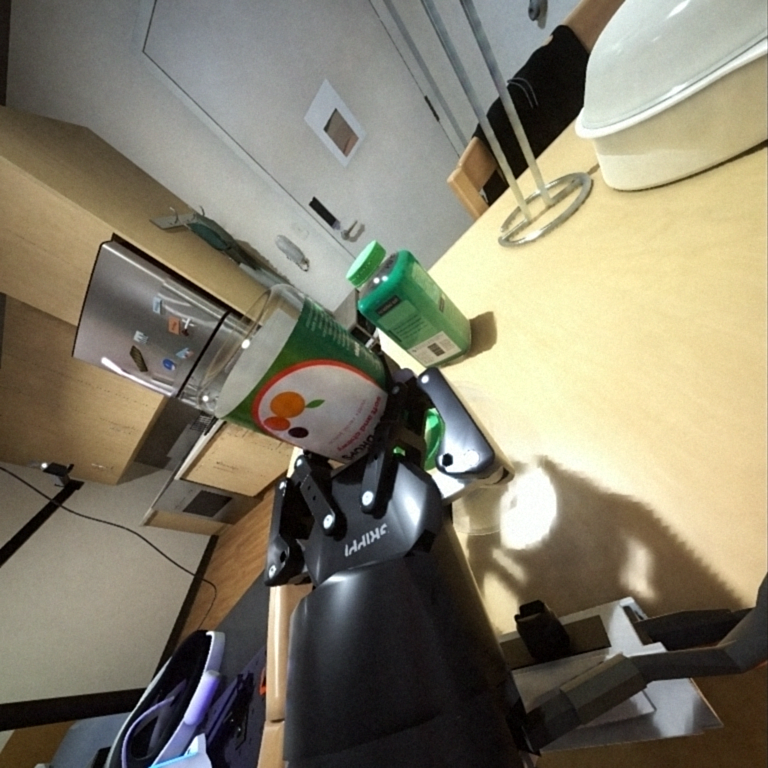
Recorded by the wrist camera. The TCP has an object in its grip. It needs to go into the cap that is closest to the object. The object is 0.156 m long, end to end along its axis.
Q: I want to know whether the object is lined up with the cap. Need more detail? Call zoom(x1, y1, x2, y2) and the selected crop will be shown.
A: zoom(250, 290, 530, 570)
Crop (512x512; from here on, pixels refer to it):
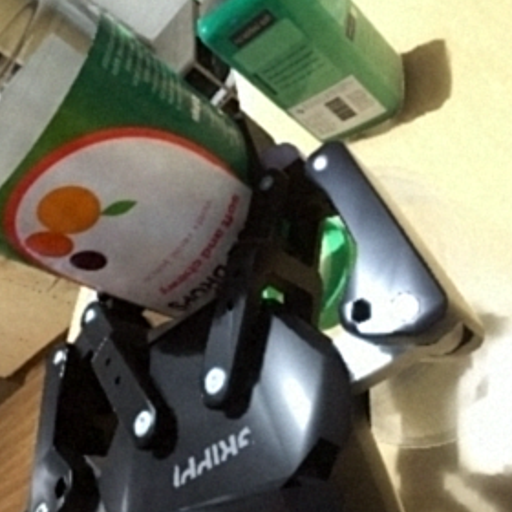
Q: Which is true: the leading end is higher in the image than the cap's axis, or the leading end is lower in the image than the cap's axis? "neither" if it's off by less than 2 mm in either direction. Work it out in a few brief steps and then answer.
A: Leading end at (287, 270), cap at (303, 266)
Gap along the axis ≈ 11.4 mm
Pushed straight in, it lands at (302, 279)
Its miss has a component of 11.7 px down in the image
Scale that way ≈ 1.93 px/mm
Offset = 11.7 / 1.93 = 6.1 mm
So: lower
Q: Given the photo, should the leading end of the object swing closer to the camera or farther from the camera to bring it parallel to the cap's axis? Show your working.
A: If it were straight, the object would be seen about 49° from end-on
It's seen about 41° from end-on
Its tail end leans 49 - 41 = 8° closer to the camera, so its leading end points farther from the camera
So: closer
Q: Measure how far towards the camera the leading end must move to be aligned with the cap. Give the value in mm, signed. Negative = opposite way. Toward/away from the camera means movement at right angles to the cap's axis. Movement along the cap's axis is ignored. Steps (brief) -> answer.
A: Leading end at (287, 270), cap at (303, 266)
Gap along the axis ≈ 11.4 mm
Pushed straight in, it lands at (302, 279)
Its miss has a component of 5.0 px closer to the camera
Scale that way ≈ 1.34 px/mm
Offset = 5.0 / 1.34 = 3.7 mm
So: -3.7
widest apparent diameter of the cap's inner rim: 107 px
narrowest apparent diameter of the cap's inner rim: 73 px
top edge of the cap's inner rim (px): (328, 220)
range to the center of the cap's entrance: 23.5 cm
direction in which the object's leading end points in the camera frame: [0.64, 0.48, 0.61]
